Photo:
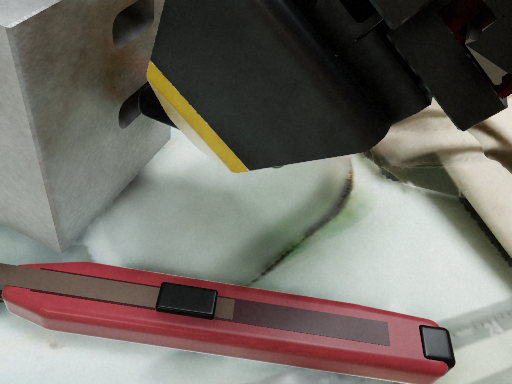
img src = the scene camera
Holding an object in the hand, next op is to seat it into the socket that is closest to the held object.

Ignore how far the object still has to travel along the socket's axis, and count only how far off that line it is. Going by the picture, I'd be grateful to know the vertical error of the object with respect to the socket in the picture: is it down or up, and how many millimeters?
Up, 6.0 mm
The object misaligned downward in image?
No
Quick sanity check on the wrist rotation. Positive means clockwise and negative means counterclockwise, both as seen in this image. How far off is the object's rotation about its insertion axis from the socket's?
4°
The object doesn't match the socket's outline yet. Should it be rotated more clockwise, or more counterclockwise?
It should be rotated more counterclockwise.
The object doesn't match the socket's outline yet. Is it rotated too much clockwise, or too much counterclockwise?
It's rotated too much clockwise.
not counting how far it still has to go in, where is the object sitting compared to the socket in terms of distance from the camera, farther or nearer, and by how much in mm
farther, 5.1 mm
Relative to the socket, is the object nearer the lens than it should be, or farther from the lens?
Farther
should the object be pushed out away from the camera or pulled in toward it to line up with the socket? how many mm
pulled in toward the camera, 5.1 mm
